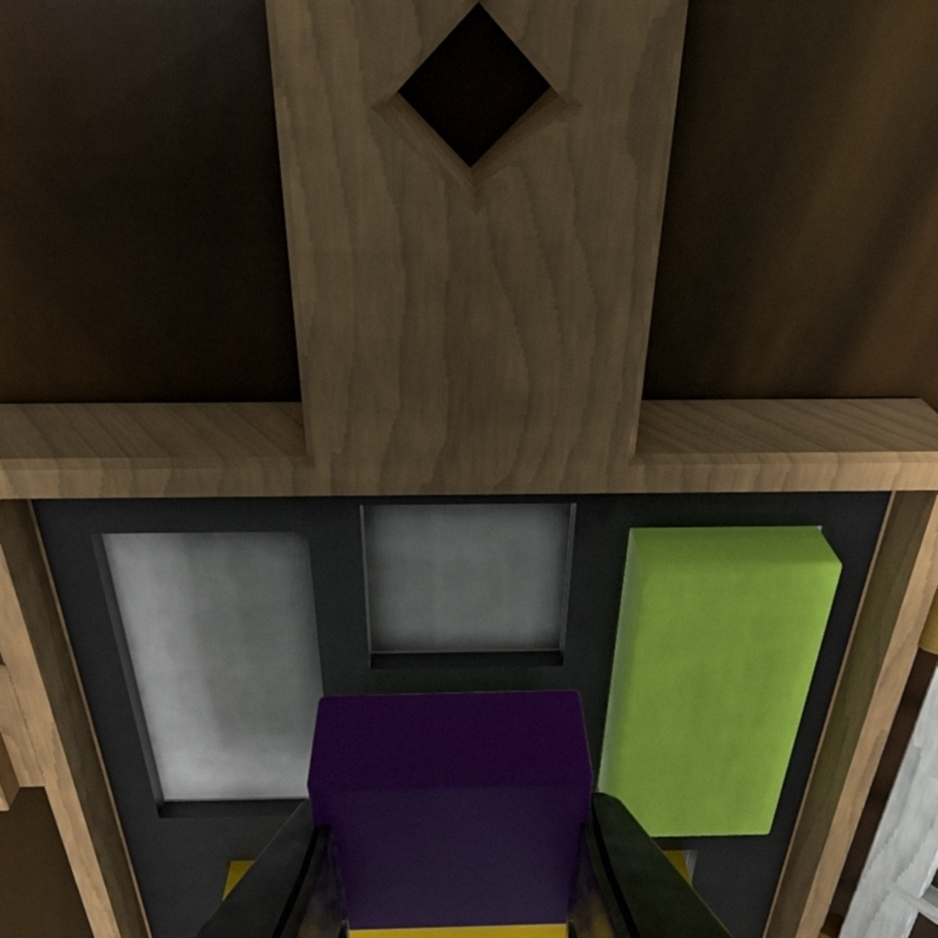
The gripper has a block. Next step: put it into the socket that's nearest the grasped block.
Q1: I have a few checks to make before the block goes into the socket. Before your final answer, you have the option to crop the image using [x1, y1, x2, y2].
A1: [100, 420, 610, 930]
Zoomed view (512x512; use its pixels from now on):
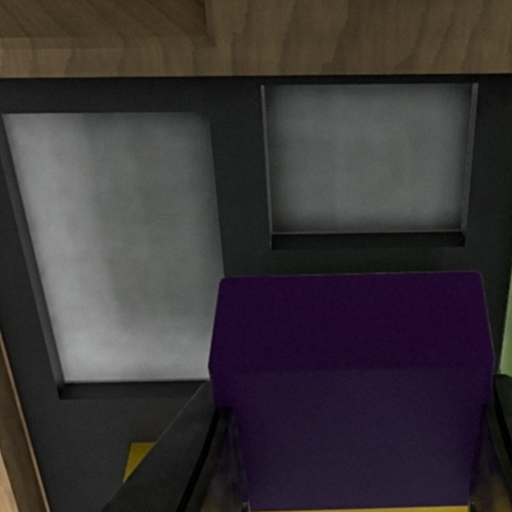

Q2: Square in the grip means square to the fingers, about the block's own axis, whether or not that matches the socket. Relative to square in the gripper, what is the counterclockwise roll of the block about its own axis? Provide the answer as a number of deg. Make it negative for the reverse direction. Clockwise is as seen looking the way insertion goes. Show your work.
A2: Across its leading end, its midline runs from [231, 354] to [474, 347]
Square in the fingers, that would run from [231, 353] to [474, 348]
So it's rolled about 0°
Answer: 0

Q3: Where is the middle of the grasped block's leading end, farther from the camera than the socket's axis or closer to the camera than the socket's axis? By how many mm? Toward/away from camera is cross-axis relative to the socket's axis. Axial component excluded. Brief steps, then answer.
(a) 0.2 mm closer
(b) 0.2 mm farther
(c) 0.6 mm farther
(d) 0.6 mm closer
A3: Leading end at [353, 351], socket at [368, 171]
Gap along the axis ≈ 33.1 mm
Pushed straight in, it lands at [349, 168]
Its miss has a component of 3.3 px closer to the camera
Scale that way ≈ 5.54 px/mm
Offset = 3.3 / 5.54 = 0.6 mm
Answer: d

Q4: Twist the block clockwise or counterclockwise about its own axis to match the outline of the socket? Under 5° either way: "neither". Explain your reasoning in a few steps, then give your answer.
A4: Across its leading end, its midline runs from [231, 354] to [474, 347]
Matched to the socket, that would run from [231, 352] to [474, 349]
So it's rolled about 1° counterclockwise
Answer: neither

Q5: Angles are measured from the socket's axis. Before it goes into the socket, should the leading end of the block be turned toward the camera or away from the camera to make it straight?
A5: away

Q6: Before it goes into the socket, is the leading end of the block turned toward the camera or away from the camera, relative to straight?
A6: toward
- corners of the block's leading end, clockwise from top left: [218, 273], [481, 267], [467, 417], [243, 423]
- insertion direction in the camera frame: [-0.03, -0.50, 0.86]
